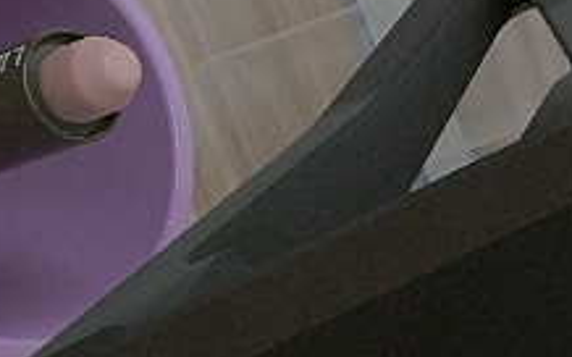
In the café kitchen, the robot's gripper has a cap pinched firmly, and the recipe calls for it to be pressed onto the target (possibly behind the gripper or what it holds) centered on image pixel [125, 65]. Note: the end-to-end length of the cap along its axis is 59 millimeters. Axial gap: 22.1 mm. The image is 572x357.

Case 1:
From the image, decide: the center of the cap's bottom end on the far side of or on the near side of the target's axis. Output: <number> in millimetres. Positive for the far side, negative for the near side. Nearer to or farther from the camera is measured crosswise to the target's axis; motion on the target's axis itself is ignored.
-7.6
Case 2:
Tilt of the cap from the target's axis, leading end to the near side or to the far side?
Near side
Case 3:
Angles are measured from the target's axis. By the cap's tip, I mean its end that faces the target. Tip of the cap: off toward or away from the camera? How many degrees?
Toward, 2°
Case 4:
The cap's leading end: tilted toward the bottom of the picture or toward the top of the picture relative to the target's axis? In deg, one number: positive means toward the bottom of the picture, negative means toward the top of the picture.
1
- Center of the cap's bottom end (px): [239, 135]
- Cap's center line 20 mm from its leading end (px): [369, 92]
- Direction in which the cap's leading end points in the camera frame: [-0.84, 0.30, 0.45]
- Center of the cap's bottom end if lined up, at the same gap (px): [248, 21]
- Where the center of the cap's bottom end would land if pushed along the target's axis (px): [113, 175]
